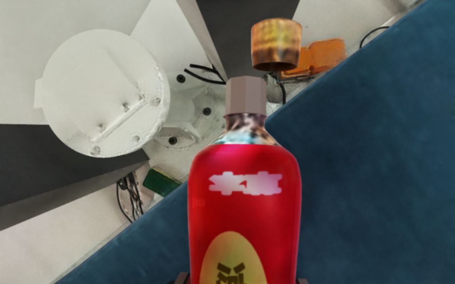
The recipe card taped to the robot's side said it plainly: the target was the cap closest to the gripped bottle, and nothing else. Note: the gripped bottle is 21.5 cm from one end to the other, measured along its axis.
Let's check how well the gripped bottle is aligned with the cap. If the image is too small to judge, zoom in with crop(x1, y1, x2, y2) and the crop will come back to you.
crop(180, 40, 350, 210)
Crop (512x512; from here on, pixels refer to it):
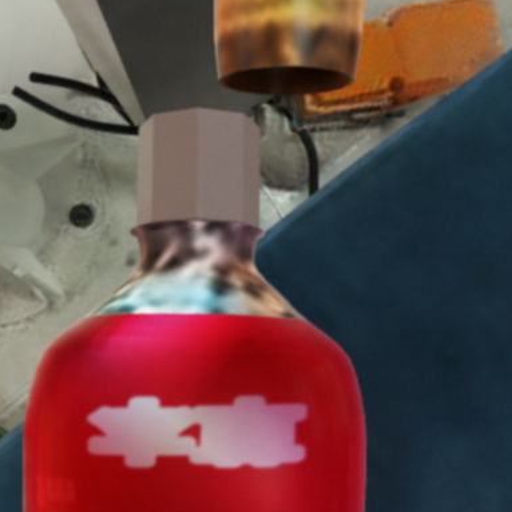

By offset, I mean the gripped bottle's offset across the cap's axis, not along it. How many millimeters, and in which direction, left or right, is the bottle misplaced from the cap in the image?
17.5 mm, left

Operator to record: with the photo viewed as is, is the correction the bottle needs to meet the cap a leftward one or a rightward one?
Rightward

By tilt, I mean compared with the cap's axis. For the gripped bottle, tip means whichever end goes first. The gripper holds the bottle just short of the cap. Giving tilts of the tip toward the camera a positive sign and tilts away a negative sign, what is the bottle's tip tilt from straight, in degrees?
-8°

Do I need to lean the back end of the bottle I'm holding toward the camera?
No.

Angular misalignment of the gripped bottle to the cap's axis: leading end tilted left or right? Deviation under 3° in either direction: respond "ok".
ok

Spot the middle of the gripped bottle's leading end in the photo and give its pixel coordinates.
(199, 127)

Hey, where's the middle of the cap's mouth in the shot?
(285, 81)

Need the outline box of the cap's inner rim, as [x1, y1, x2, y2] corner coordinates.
[222, 66, 350, 94]

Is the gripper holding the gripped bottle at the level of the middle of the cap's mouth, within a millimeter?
No

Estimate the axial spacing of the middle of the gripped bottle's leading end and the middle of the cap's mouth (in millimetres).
10.0 mm

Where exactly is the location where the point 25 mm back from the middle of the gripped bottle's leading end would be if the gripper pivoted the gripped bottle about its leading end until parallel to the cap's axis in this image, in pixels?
(195, 248)

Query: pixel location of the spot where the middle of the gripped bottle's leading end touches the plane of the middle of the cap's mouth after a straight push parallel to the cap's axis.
(200, 78)
